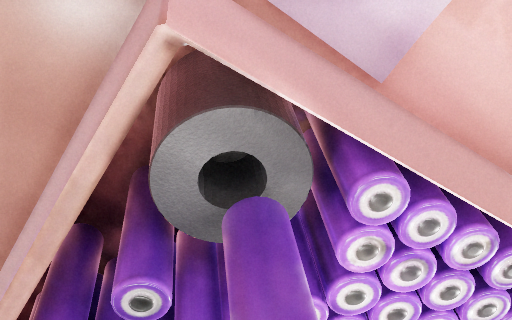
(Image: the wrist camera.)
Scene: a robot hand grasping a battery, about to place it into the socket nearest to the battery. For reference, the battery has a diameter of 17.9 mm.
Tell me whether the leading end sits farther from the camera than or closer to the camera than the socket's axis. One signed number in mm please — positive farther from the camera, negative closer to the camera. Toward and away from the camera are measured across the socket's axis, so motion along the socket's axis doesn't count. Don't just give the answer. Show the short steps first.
Leading end at (255, 222), socket at (232, 181)
Gap along the axis ≈ 18.2 mm
Pushed straight in, it lands at (248, 183)
Its miss has a component of 4.9 px farther from the camera
Scale that way ≈ 2.77 px/mm
Offset = 4.9 / 2.77 = 1.8 mm
=> 1.8
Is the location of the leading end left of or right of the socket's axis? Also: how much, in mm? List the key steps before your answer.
Leading end at (255, 222), socket at (232, 181)
Gap along the axis ≈ 18.2 mm
Pushed straight in, it lands at (248, 183)
Its miss has a component of 14.8 px right
Scale that way ≈ 3.38 px/mm
Offset = 14.8 / 3.38 = 4.4 mm
=> Right, 4.4 mm
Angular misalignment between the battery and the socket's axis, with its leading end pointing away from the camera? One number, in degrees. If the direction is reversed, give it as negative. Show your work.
Leading end at (255, 222)
30 mm back along its center line: (271, 307)
If it were straight, that would be at (271, 309)
The difference has a component of 1.7 px closer to the camera
At about 3.16 px/mm, that's 1.7 / 3.16 = 0.5 mm
Its rear end leans asin(0.5 / 30) = 1° that way, so its leading end points farther from the camera
=> 1
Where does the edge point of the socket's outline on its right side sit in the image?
(267, 175)
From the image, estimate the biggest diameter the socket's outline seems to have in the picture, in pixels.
70 px
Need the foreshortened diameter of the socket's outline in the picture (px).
58 px
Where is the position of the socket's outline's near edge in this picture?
(227, 151)
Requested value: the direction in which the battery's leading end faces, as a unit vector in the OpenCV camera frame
[-0.12, -0.51, 0.85]
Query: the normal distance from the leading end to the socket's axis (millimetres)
4.7 mm
